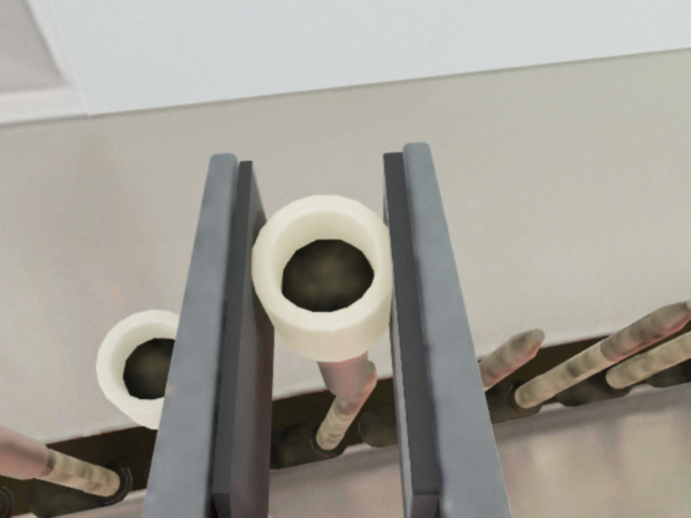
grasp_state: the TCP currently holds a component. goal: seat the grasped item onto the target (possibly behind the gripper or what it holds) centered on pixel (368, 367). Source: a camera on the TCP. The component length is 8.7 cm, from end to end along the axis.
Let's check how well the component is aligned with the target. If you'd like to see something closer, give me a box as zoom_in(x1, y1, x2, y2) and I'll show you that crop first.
zoom_in(300, 320, 410, 430)
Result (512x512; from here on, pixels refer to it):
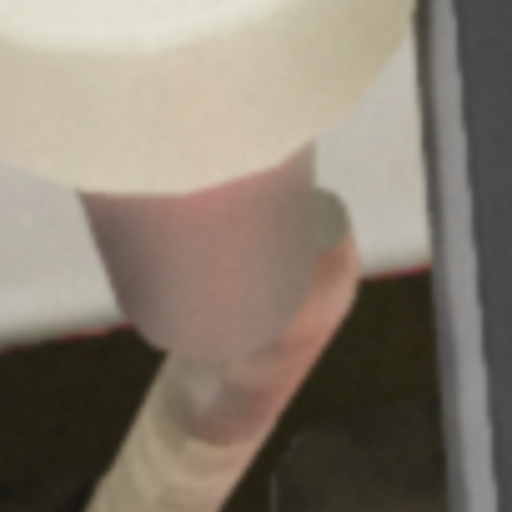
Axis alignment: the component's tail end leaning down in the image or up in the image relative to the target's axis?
Down
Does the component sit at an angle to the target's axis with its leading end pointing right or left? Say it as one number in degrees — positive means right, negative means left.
8
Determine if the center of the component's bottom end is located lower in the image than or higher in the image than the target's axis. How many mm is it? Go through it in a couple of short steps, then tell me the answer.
Leading end at (211, 255), target at (316, 219)
Gap along the axis ≈ 4.9 mm
Pushed straight on, it lands at (202, 274)
Its miss has a component of 57.3 px down in the image
Scale that way ≈ 16.86 px/mm
Offset = 57.3 / 16.86 = 3.4 mm
Answer: Lower, 3.4 mm
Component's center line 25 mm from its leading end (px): (192, 157)
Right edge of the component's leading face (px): (317, 254)
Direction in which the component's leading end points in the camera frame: [0.04, 0.36, 0.93]
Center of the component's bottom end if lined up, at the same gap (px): (328, 199)
